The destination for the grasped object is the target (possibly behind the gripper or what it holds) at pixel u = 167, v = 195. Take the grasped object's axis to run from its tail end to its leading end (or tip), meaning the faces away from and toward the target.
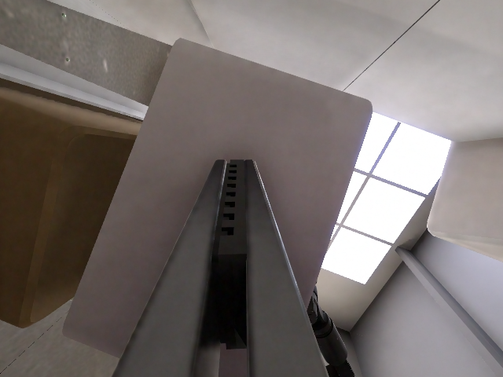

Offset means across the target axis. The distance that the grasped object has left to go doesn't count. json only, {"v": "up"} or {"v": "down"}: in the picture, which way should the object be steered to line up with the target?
{"v": "down"}
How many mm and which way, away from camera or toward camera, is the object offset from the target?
18.6 mm away from the camera.
